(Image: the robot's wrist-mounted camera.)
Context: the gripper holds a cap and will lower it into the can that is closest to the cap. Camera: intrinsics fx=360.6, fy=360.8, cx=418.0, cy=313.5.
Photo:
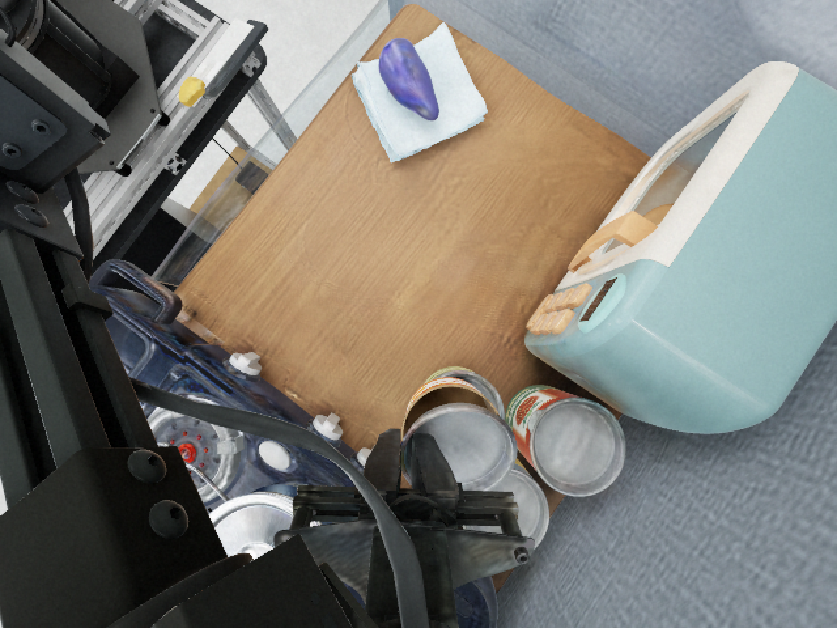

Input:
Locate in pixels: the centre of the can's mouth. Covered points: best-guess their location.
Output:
(452, 436)
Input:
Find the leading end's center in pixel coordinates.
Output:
(456, 445)
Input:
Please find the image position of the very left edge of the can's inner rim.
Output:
(402, 436)
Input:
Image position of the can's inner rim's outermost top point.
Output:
(452, 385)
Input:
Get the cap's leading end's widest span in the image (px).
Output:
103 px
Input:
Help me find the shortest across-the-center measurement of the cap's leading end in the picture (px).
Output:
81 px
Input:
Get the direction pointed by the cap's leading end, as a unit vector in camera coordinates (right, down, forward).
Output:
[-0.06, -0.38, 0.92]
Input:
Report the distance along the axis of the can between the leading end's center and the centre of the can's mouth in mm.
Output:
Can't tell exactly when looking along the axis: probably 12 to 37 mm. A side view would help.
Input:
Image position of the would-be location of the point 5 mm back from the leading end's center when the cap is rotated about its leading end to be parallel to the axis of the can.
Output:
(456, 447)
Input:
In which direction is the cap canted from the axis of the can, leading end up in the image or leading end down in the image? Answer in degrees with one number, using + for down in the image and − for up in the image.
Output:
-27
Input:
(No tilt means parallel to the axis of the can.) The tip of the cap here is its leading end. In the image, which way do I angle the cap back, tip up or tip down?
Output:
Tip down
